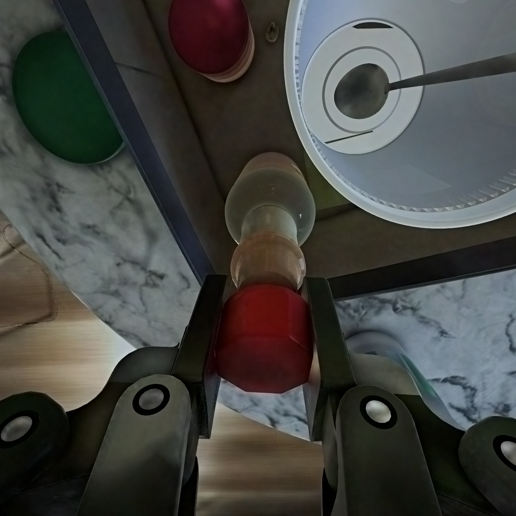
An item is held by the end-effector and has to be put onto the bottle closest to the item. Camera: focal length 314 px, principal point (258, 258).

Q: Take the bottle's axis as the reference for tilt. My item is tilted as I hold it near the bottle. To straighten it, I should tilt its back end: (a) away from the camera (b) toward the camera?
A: b
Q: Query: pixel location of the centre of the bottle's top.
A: (267, 298)
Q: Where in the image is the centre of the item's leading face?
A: (266, 317)
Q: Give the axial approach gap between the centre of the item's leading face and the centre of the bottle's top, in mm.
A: 10
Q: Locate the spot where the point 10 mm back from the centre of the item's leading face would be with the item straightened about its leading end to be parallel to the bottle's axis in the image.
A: (265, 341)
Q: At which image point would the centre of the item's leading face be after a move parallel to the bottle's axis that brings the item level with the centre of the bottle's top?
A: (267, 298)
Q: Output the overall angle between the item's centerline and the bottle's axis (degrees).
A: 13
